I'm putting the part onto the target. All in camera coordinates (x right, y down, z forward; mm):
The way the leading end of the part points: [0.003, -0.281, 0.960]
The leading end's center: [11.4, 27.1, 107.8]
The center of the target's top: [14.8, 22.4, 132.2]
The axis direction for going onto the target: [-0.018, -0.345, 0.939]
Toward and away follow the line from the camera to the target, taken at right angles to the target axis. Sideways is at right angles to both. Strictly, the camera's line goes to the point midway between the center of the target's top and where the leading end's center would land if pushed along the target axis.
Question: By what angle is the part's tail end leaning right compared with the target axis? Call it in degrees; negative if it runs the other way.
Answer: -0.3

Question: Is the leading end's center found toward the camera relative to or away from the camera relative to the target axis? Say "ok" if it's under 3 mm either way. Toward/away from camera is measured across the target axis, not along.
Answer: Toward

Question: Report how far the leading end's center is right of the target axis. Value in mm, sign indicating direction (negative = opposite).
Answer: -2.9

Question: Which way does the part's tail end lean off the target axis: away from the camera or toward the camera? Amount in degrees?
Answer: Toward, 4.0°
